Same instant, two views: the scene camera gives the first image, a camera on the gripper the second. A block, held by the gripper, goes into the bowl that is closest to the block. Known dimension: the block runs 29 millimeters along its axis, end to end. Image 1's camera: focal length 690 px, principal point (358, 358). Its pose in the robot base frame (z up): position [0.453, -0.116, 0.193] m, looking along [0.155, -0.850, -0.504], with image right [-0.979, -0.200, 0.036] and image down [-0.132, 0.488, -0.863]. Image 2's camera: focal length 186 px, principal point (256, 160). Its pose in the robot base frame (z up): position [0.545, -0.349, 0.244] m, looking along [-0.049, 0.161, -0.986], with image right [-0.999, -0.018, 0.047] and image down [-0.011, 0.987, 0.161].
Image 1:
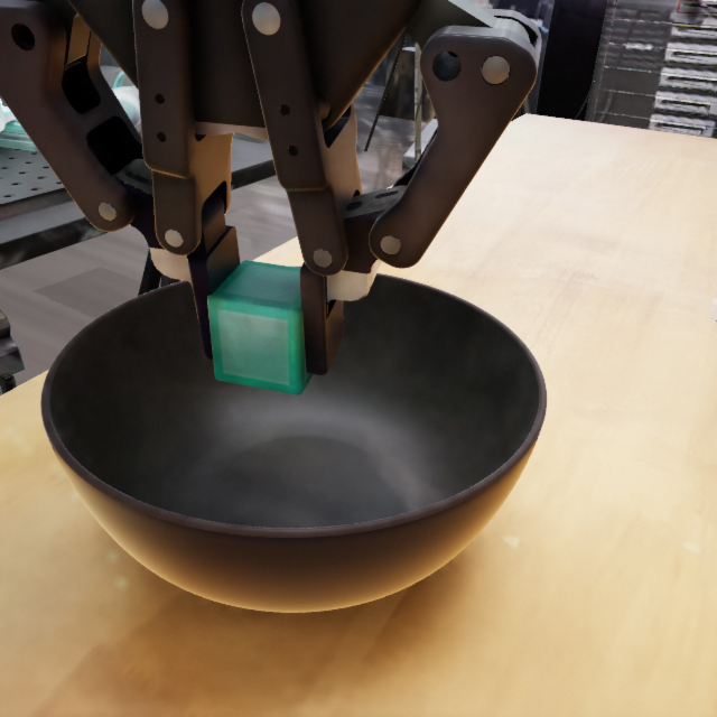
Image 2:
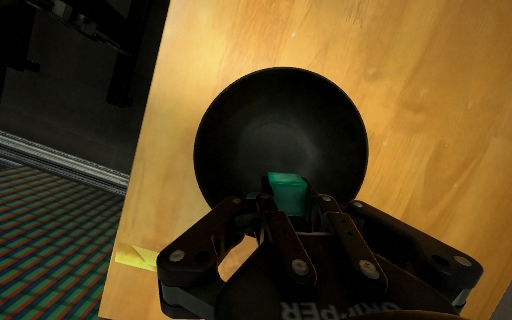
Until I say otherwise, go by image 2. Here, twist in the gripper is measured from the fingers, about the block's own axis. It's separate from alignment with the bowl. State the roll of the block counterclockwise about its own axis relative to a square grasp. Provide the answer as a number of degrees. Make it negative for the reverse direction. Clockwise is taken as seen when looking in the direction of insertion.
-2
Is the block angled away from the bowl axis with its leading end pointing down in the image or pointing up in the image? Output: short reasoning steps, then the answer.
Leading end at (280, 186)
20 mm back along its center line: (285, 195)
If it were straight, that would be at (285, 194)
The difference has a component of 0.9 px down in the image
At about 1.16 px/mm, that's 0.9 / 1.16 = 0.8 mm
Its back end leans asin(0.8 / 20) = 2° that way, so its leading end points up in the image
=> Up
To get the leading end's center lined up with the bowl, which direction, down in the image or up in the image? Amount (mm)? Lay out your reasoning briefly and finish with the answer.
Leading end at (280, 186), bowl at (282, 160)
Gap along the axis ≈ 10.3 mm
Pushed straight in, it lands at (279, 183)
Its miss has a component of 22.9 px down in the image
Scale that way ≈ 1.0 px/mm
Offset = 22.9 / 1.0 = 22.9 mm
=> Up, 22.9 mm
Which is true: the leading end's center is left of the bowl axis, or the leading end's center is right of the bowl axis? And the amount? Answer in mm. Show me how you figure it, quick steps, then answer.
Leading end at (280, 186), bowl at (282, 160)
Gap along the axis ≈ 10.3 mm
Pushed straight in, it lands at (279, 183)
Its miss has a component of 3.3 px left
Scale that way ≈ 1.02 px/mm
Offset = 3.3 / 1.02 = 3.2 mm
=> Left, 3.2 mm
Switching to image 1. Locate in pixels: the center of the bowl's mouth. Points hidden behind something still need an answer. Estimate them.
(301, 359)
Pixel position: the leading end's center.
(273, 365)
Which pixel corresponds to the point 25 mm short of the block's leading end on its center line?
(270, 295)
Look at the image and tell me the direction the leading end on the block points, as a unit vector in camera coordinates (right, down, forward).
[-0.03, 0.84, 0.54]
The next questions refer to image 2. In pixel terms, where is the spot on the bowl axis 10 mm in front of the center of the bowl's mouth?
(284, 162)
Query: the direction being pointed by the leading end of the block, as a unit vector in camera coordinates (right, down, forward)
[-0.05, -0.20, 0.98]
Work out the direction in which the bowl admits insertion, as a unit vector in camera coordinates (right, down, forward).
[-0.05, -0.16, 0.99]
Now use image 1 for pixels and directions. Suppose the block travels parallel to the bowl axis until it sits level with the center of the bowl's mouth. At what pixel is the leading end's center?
(273, 392)
